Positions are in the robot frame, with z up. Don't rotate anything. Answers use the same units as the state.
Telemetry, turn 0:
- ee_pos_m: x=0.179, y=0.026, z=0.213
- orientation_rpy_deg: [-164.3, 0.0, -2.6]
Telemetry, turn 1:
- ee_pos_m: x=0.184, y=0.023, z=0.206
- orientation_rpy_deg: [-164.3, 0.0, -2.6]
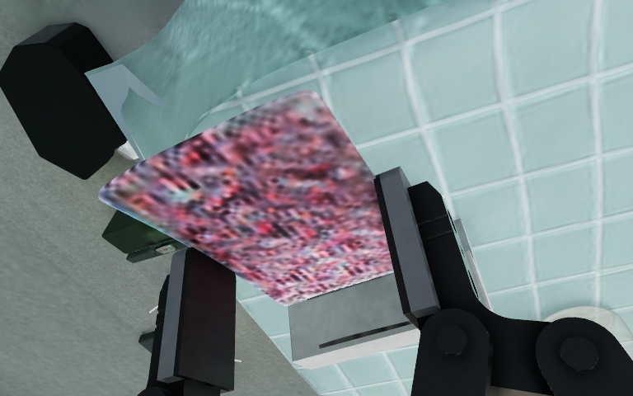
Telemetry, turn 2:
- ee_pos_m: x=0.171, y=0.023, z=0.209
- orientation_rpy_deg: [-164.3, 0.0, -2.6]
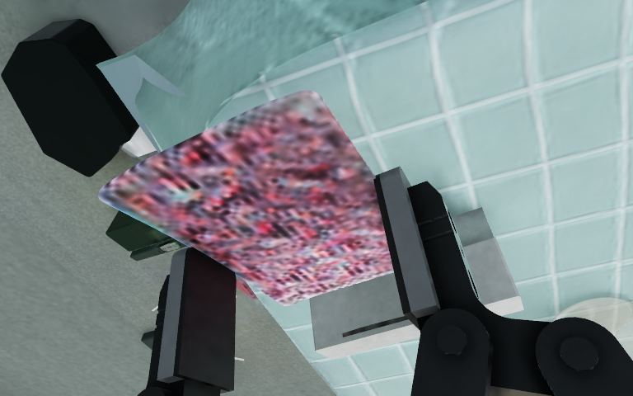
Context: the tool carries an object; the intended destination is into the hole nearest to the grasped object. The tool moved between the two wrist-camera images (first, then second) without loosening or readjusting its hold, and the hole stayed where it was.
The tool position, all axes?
x=0.171, y=0.023, z=0.209

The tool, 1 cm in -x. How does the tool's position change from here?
x=-0.010, y=0.000, z=0.000

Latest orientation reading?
[-164.3, 0.0, -2.6]

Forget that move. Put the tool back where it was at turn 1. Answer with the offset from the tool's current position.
x=0.013, y=0.000, z=-0.003
